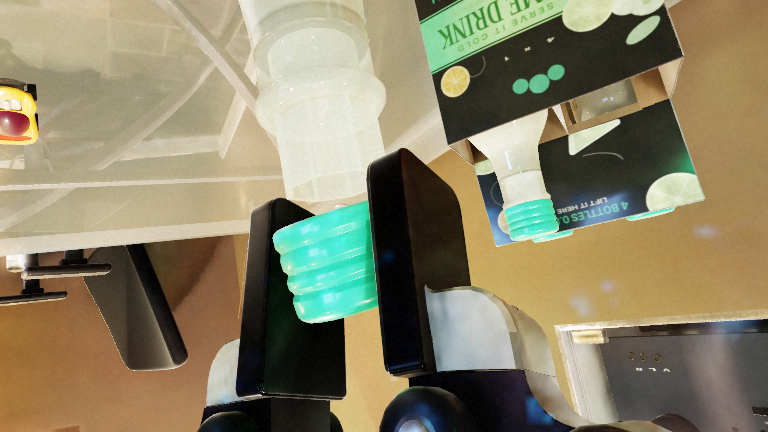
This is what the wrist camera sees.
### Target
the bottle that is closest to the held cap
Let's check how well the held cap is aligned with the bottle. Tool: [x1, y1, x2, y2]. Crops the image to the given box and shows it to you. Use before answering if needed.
[230, 110, 460, 340]
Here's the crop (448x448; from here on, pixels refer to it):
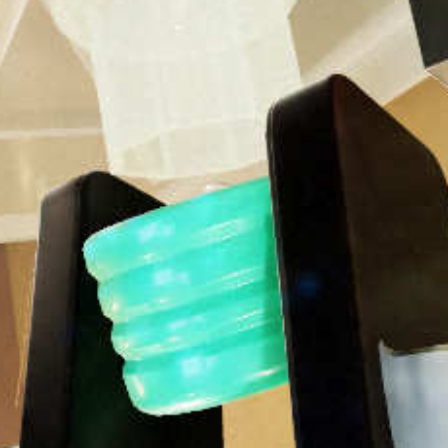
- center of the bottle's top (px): [207, 149]
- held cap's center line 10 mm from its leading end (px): [240, 298]
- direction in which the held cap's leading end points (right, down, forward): [-0.31, -0.95, 0.02]
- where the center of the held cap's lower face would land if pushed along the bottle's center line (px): [200, 157]

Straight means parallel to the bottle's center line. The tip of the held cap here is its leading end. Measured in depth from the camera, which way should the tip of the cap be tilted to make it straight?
Away from the camera

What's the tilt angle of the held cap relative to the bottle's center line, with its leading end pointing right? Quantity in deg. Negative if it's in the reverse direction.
-7

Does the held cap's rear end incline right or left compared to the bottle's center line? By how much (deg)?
7° right

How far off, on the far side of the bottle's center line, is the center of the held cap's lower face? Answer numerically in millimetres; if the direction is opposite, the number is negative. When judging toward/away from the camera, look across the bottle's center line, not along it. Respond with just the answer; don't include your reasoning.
2.3

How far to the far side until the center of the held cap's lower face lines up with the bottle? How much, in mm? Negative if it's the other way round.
-2.3
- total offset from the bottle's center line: 2.4 mm
